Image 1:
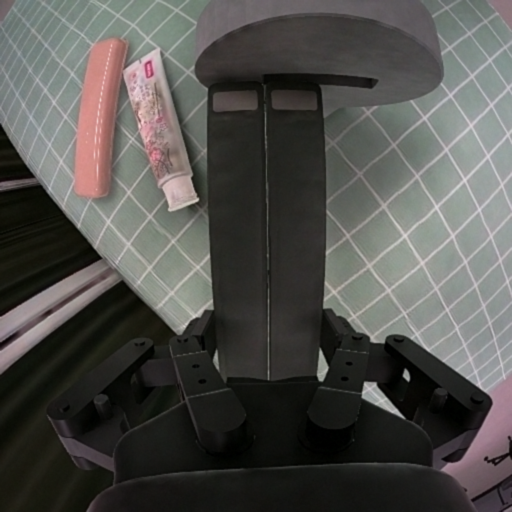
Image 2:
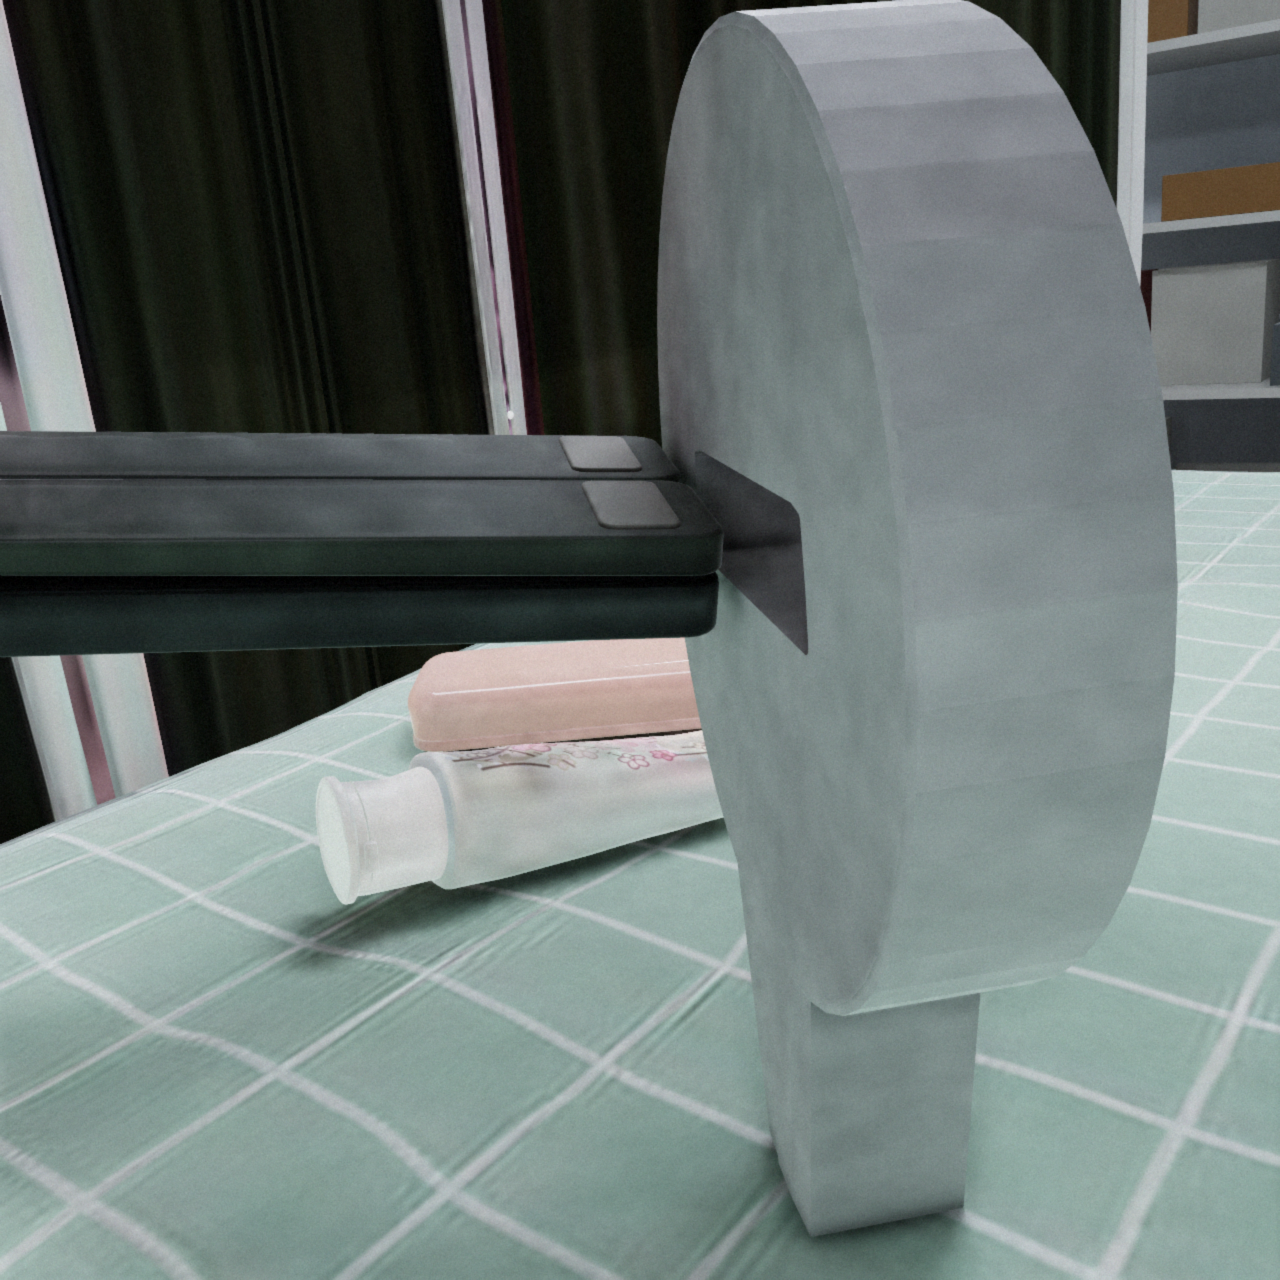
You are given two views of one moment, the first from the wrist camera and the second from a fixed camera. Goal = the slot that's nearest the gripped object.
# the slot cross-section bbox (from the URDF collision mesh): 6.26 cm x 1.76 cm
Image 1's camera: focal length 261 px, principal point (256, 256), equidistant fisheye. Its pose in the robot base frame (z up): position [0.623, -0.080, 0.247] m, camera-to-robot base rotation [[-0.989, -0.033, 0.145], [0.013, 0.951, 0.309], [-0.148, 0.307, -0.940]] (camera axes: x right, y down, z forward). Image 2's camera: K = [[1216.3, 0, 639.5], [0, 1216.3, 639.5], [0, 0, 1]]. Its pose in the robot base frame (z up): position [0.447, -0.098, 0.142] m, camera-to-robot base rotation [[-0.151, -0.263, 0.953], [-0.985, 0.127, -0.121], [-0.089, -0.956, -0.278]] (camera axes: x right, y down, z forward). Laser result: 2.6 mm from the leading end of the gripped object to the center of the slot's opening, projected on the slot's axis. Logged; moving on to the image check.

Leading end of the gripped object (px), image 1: (264, 85)
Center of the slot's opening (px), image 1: (319, 79)
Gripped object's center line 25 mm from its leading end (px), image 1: (265, 126)
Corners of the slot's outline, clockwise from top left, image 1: (258, 74), (381, 79), (372, 89), (263, 84)
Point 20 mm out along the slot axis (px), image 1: (321, 113)
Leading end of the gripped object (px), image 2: (684, 524)
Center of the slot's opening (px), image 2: (741, 535)
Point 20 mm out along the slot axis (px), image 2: (598, 552)
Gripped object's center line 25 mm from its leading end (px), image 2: (530, 524)
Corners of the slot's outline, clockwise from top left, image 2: (693, 446), (800, 508), (808, 658), (701, 553)
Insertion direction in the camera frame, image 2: [0.98, -0.13, 0.12]
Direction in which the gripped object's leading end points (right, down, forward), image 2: [0.98, -0.02, 0.17]
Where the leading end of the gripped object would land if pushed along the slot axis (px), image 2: (700, 522)
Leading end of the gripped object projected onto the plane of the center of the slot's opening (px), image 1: (264, 81)
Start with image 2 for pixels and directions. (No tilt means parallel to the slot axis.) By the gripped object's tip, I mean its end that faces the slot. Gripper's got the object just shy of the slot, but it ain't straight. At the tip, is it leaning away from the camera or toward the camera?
Away
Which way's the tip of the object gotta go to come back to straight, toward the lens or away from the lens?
Toward
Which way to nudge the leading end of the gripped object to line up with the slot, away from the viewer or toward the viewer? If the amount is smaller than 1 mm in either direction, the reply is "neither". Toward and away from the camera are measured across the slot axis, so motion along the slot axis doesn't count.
Toward
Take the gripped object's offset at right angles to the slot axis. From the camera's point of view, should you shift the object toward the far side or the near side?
The near side
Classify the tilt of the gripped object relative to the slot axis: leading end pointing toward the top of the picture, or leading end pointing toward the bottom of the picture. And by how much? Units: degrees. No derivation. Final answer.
6° down
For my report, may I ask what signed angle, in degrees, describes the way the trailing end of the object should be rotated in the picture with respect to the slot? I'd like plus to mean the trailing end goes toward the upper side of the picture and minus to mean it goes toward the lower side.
-6°
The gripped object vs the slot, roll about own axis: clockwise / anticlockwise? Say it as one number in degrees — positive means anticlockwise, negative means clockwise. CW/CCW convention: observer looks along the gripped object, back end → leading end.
-8
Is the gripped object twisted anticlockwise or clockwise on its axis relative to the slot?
Clockwise
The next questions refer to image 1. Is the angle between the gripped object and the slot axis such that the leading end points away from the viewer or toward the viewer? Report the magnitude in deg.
7° away
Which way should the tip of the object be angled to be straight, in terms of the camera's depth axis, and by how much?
Toward the camera, 7°
